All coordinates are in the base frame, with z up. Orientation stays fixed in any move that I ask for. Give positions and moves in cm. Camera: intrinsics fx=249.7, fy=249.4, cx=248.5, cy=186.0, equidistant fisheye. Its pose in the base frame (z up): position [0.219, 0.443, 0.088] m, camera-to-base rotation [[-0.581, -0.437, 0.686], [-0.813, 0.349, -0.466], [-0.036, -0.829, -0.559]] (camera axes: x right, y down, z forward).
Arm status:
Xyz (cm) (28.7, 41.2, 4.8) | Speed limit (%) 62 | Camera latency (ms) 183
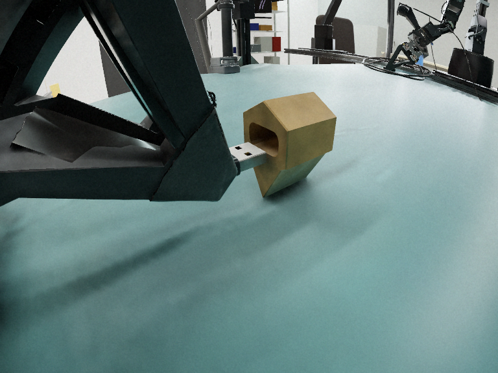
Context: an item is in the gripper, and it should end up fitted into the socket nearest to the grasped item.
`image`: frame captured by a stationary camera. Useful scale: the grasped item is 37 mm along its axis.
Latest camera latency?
183 ms

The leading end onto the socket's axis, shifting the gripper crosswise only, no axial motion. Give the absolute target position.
(28.5, 41.2, 5.3)
